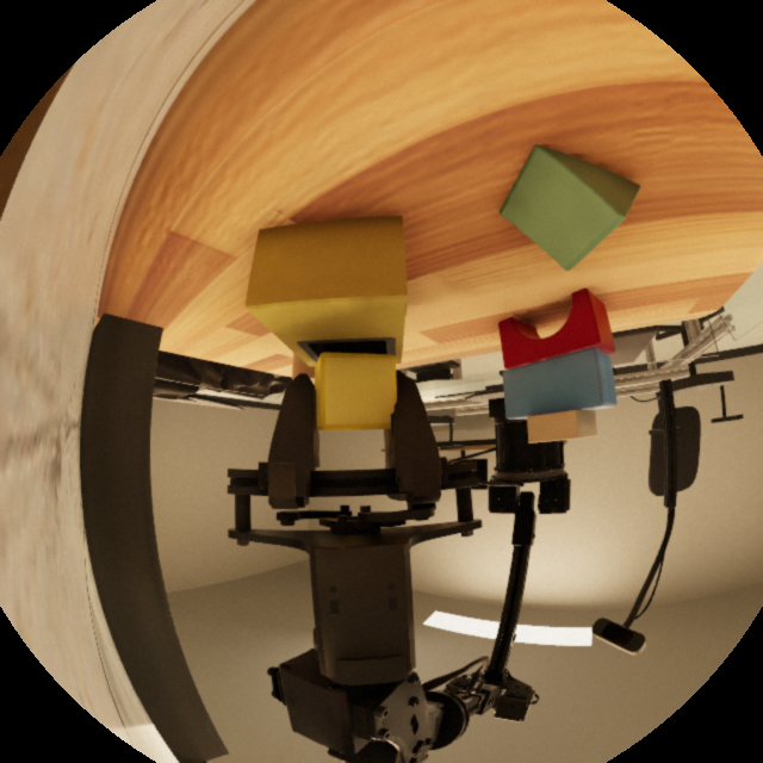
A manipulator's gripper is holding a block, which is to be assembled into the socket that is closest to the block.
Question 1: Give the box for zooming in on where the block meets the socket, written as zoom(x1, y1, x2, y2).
zoom(270, 310, 430, 470)
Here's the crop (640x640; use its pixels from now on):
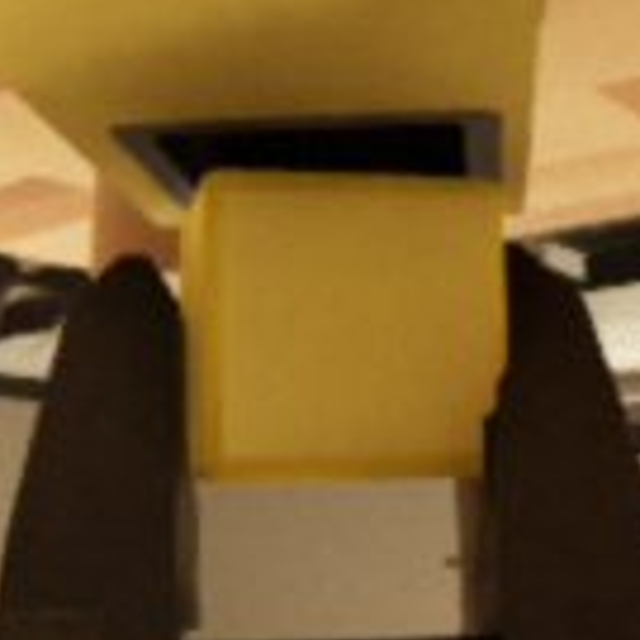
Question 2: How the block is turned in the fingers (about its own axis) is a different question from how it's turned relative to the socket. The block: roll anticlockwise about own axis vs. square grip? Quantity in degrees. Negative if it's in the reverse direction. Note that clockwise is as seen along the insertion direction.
-10
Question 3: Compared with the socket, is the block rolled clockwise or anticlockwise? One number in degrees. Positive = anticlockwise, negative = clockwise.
-19
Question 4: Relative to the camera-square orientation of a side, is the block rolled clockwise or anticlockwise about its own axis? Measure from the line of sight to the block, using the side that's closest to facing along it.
Clockwise
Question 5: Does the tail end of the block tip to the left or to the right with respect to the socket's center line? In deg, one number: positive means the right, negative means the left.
1
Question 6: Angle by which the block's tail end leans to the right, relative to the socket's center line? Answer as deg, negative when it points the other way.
1
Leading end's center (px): [328, 199]
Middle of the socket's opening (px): [323, 172]
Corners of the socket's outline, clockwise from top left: [148, 135], [463, 122], [469, 203], [215, 211]
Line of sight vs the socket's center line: 73 degrees
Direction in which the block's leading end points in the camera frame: [-0.03, -0.99, 0.13]
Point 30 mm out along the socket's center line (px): [324, 453]
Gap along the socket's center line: 3.1 mm
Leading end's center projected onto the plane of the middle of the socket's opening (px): [328, 171]
